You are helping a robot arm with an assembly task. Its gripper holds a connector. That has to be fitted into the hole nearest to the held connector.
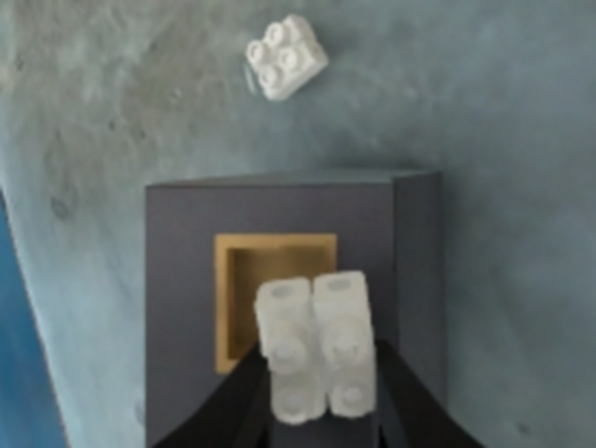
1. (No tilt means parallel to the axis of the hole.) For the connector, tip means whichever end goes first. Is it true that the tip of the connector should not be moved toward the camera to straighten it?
Yes
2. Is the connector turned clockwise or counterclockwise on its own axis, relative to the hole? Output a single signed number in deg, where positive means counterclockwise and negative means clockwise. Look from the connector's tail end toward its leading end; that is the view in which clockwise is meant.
+7
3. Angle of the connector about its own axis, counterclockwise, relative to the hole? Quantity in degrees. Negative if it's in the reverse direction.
+7
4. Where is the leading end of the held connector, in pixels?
(320, 328)
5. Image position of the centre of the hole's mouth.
(275, 303)
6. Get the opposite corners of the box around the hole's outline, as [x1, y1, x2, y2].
[226, 246, 326, 360]
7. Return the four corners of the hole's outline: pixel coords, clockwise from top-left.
(226, 247), (324, 246), (326, 359), (227, 360)
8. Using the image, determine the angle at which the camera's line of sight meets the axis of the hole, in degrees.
17 degrees
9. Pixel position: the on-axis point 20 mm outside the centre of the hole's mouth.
(263, 334)
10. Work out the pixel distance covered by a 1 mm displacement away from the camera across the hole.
4.6
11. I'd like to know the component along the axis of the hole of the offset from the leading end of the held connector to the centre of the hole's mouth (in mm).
9.5 mm
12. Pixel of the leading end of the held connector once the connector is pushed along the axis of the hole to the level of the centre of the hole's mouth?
(321, 314)
